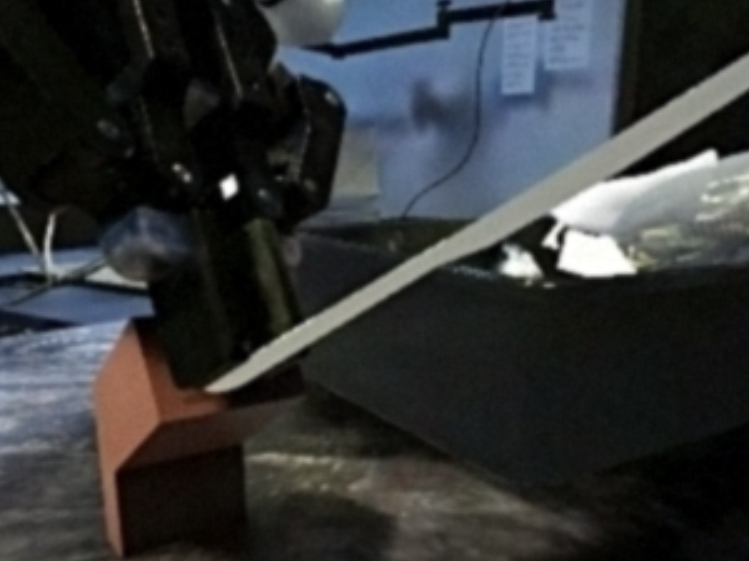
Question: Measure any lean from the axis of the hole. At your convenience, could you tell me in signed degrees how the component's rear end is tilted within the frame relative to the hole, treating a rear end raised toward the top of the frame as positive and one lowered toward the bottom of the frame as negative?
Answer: +11°

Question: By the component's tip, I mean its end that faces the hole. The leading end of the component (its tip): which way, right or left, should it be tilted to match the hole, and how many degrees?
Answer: Right, 21°
